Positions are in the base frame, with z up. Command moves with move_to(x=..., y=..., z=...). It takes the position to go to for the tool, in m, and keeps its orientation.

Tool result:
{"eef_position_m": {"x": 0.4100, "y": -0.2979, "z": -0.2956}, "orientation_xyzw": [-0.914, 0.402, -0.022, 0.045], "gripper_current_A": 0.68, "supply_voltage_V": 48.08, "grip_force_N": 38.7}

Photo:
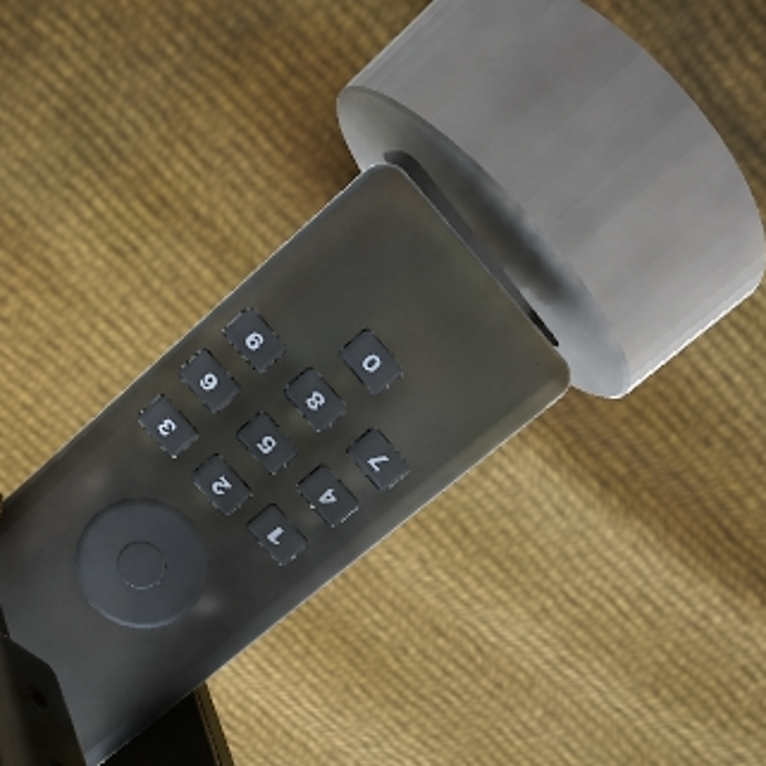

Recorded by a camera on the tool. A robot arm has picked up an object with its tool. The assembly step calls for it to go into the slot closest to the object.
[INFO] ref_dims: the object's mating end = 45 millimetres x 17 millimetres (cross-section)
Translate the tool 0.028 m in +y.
move_to(x=0.4100, y=-0.2699, z=-0.2956)
